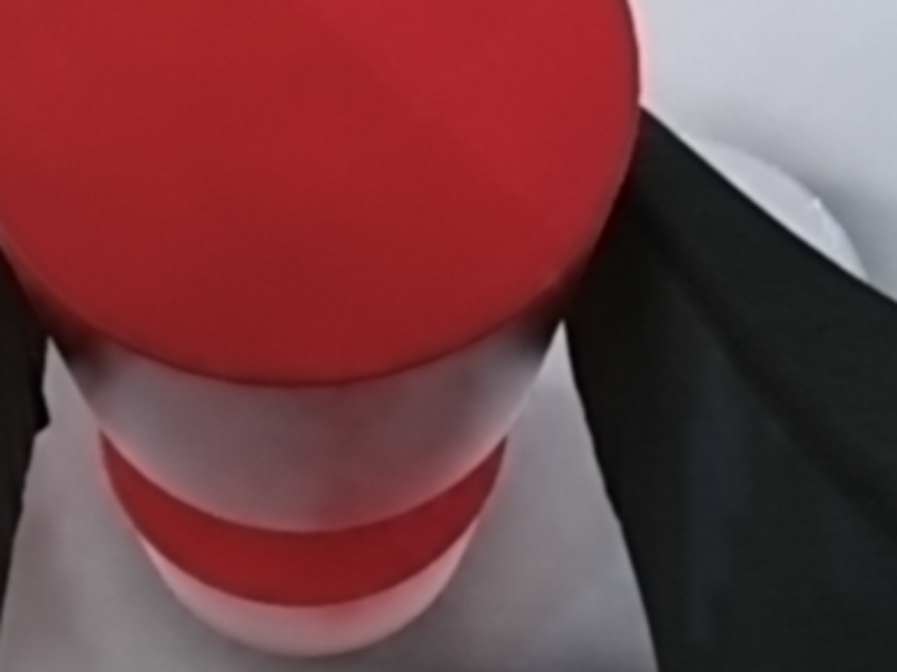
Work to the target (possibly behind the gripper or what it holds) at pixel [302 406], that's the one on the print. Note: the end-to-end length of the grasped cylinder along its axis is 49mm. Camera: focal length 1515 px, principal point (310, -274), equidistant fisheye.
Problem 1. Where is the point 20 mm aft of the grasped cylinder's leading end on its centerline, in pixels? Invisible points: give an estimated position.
(302, 217)

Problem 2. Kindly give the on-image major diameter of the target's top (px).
413

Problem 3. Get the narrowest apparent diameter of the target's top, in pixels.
381

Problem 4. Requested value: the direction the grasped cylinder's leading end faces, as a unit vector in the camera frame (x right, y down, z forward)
[0.01, 0.65, 0.76]

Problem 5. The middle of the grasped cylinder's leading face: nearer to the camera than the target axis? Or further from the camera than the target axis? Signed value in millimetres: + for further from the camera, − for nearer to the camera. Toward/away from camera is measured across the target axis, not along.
3

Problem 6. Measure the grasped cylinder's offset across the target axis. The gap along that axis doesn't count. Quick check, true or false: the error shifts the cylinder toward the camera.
False

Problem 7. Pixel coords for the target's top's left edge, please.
(93, 409)

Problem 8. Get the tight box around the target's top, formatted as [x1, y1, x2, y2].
[97, 219, 508, 603]

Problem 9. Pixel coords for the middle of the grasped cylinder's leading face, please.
(305, 297)

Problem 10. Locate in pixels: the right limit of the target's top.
(510, 395)

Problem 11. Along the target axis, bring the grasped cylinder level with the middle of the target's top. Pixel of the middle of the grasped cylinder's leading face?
(308, 383)

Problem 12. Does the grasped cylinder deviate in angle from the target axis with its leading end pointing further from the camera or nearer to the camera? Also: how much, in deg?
1 degree further

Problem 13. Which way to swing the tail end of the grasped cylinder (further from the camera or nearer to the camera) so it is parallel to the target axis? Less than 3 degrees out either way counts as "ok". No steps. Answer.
ok

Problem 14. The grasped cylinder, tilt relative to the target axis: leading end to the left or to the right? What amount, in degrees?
0 degrees
